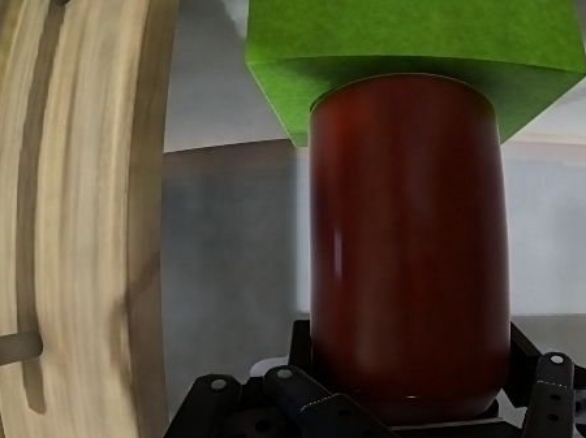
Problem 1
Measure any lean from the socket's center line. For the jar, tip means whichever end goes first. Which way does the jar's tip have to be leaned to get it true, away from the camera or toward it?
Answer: Toward

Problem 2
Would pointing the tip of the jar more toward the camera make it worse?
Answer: No

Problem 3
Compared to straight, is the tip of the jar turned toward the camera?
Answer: No

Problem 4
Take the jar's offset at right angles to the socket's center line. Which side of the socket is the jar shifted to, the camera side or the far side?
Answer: The camera side, 15.2 mm.

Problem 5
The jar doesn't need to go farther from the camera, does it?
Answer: Yes, it does.

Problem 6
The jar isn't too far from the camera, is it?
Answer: No, it isn't.

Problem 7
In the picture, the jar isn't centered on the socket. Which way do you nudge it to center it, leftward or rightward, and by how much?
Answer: Leftward, 0.9 mm

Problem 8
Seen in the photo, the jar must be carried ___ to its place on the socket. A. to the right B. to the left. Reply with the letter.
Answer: B
